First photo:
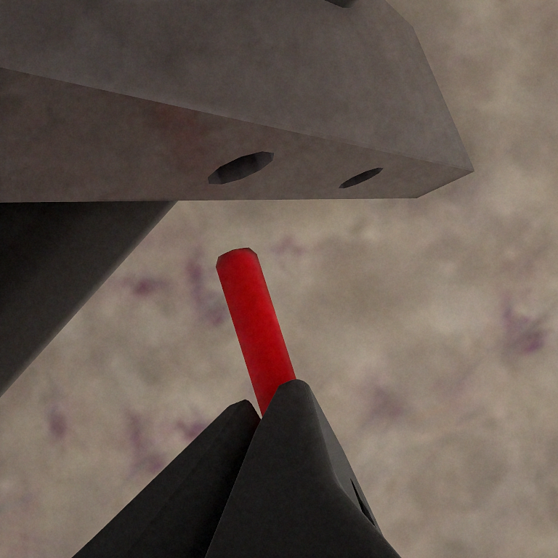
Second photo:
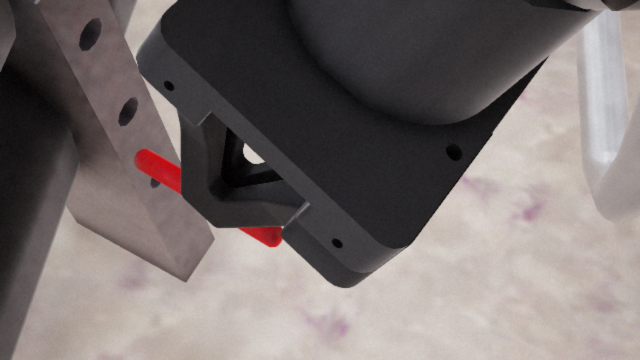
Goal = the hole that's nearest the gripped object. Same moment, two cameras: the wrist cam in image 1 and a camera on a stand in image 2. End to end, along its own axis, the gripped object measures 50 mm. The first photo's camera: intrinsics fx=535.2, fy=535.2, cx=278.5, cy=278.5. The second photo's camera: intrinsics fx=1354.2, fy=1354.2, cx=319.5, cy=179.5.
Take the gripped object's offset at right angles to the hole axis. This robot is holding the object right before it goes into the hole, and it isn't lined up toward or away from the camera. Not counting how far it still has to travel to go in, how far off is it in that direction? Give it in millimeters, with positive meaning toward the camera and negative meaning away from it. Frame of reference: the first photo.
-8.5 mm

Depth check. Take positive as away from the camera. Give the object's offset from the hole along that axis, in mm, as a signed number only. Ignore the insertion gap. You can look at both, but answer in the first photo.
+8.5

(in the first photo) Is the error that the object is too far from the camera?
Yes

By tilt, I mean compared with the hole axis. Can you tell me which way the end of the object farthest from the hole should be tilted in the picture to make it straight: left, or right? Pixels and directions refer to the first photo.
Right

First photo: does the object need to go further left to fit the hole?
no

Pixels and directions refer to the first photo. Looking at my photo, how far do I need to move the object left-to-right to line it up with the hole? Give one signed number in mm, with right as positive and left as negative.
+5.0 mm
